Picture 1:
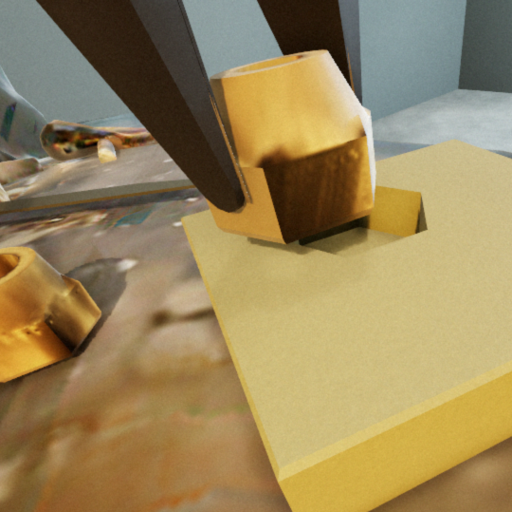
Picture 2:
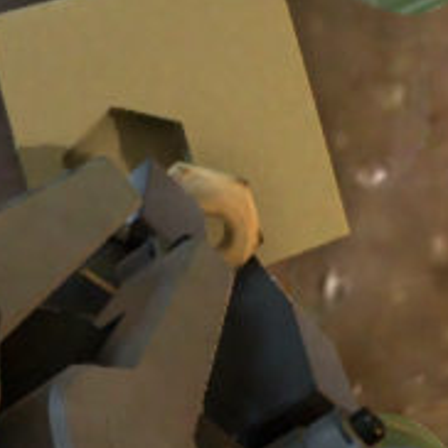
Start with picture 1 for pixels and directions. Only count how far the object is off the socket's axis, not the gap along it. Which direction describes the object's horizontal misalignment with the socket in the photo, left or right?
Left

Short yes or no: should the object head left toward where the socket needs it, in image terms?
No

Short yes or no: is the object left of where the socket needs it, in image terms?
Yes

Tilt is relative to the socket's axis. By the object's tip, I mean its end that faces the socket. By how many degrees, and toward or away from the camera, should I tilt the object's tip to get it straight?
2 degrees, away from the camera.

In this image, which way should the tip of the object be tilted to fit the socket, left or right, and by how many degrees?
Left, 3 degrees

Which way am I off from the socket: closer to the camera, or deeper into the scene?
Closer to the camera.

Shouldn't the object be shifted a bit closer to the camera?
No

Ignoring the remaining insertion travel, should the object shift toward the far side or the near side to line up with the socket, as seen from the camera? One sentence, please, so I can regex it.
It should shift toward the far side.
